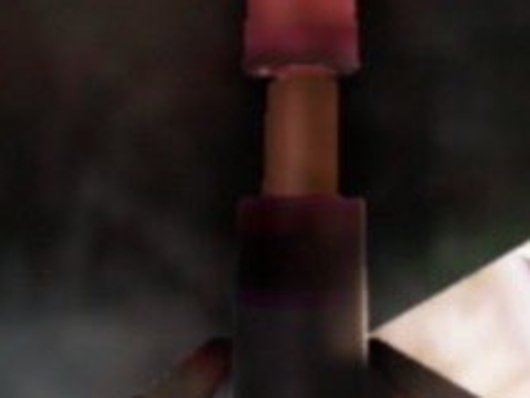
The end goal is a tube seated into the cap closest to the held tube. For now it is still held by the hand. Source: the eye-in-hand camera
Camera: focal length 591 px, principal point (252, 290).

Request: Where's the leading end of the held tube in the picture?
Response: (302, 82)

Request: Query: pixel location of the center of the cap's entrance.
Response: (300, 72)

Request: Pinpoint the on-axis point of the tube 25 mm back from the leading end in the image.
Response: (300, 234)

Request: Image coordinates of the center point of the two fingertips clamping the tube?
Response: (285, 364)

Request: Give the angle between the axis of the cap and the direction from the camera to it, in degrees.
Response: 83

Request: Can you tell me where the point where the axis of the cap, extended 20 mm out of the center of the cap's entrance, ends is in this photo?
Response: (299, 193)

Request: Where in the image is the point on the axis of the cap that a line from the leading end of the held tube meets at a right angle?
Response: (300, 83)

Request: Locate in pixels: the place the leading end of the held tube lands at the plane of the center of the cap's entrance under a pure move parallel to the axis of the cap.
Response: (302, 71)

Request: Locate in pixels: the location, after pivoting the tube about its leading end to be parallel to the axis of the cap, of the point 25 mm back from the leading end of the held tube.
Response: (300, 233)

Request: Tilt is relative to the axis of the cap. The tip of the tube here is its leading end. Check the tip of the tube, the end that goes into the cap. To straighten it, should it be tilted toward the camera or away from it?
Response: Toward the camera

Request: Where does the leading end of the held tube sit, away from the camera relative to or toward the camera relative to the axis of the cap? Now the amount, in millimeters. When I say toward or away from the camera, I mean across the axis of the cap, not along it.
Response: Hard to tell from this view: probably between 9.0 mm toward and 5.0 mm away. I'd look again from closer, or from another side.

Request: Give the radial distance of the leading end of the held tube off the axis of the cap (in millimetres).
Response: 1.7
